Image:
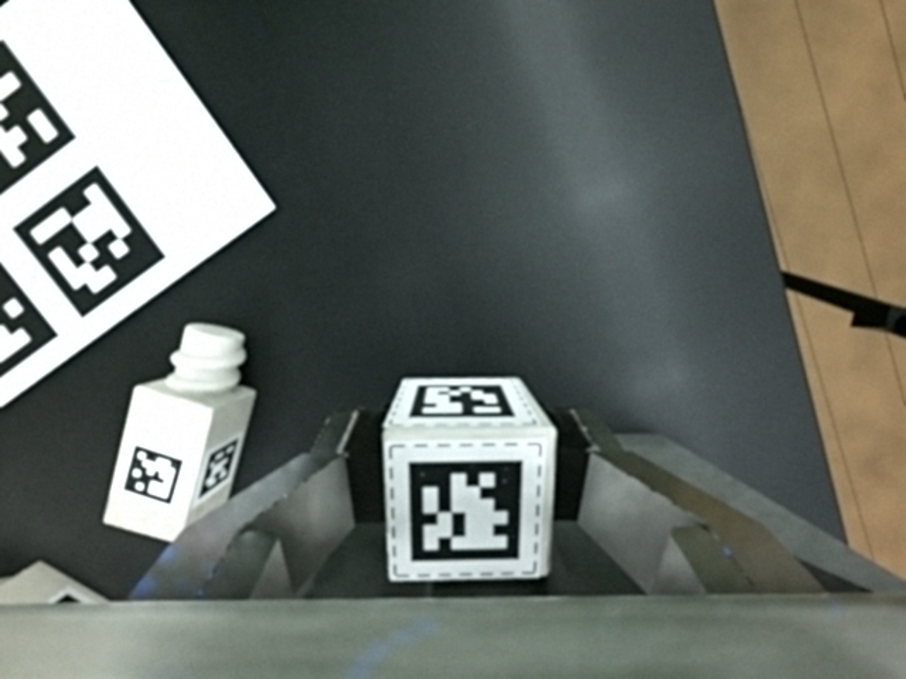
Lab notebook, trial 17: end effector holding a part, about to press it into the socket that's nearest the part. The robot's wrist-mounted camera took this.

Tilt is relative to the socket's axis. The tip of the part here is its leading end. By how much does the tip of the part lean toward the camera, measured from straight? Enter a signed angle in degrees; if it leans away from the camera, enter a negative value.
-5°

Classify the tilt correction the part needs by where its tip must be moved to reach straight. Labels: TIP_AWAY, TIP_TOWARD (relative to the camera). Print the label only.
TIP_TOWARD

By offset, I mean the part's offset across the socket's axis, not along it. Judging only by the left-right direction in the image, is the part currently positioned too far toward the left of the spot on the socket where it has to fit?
Yes

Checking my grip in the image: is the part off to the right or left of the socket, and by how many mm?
Left, 7 mm

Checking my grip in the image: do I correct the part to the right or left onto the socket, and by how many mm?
Right, 7 mm
